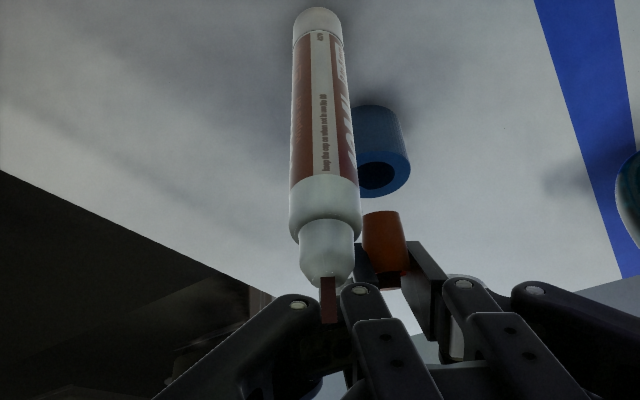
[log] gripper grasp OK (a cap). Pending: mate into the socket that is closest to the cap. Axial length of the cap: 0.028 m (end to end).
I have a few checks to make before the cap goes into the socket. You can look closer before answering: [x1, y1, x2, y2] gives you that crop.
[220, 90, 480, 350]
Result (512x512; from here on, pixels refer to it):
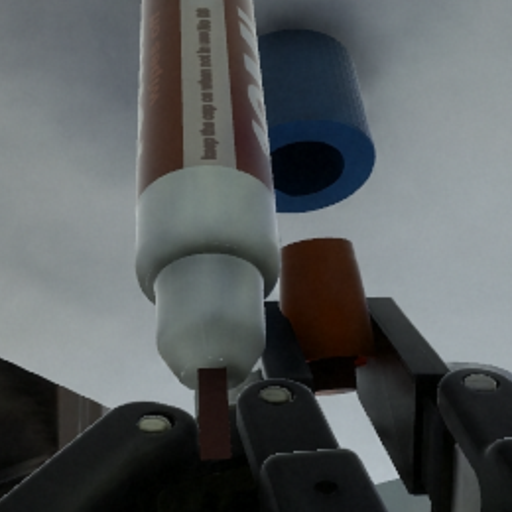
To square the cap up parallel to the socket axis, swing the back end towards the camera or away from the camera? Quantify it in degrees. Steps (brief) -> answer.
If it were straight, the cap would be seen about 57° from end-on
It's seen about 74° from end-on
Its back end leans 74 - 57 = 17° away from the camera, so its leading end points towards the camera
Answer: 17° towards
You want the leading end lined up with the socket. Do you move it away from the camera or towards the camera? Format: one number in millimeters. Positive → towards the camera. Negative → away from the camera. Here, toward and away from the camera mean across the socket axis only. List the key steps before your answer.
Leading end at [315, 248], socket at [301, 169]
Gap along the axis ≈ 24.3 mm
Pushed straight in, it lands at [300, 155]
Its miss has a component of 14.3 px towards the camera
Scale that way ≈ 2.9 px/mm
Offset = 14.3 / 2.9 = 4.9 mm
Answer: -4.9
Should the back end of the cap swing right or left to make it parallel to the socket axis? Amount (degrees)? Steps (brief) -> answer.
Leading end at [315, 248]
20 mm back along its center line: [327, 348]
If it were straight, that would be at [331, 337]
The difference has a component of 5.1 px left
At about 5.37 px/mm, that's 5.1 / 5.37 = 0.9 mm
Its back end leans asin(0.9 / 20) = 3° that way, so its leading end points right
Answer: 3° right
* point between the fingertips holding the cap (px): [319, 345]
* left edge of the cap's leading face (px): [278, 252]
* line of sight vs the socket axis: 51°
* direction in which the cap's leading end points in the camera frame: [-0.07, -0.94, 0.32]
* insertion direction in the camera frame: [-0.06, -0.80, 0.59]
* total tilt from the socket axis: 18°
